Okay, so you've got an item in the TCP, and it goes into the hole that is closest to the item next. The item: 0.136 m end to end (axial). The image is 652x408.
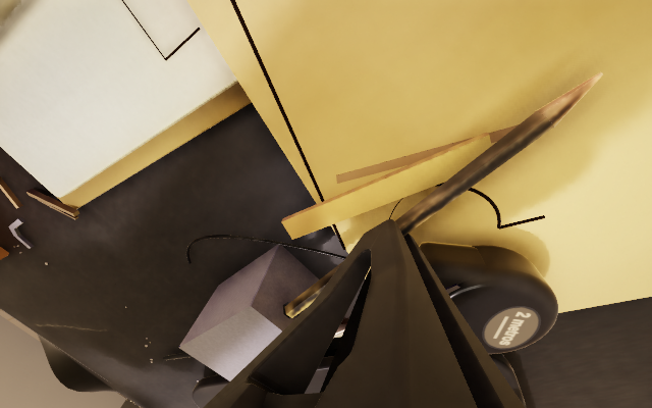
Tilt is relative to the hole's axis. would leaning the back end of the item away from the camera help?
yes

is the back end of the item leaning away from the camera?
no

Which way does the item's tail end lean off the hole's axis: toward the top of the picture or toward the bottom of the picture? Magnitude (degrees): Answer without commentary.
7° up

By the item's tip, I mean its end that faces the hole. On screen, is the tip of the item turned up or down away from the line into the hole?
down

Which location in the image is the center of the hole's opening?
(288, 310)

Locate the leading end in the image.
(290, 310)

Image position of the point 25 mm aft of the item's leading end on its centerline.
(324, 285)

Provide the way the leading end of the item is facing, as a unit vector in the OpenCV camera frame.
[-0.65, 0.62, 0.44]

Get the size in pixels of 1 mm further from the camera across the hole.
1.5

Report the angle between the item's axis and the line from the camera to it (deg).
45

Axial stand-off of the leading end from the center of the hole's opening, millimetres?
1.6 mm

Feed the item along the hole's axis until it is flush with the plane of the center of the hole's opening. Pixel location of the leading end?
(288, 312)
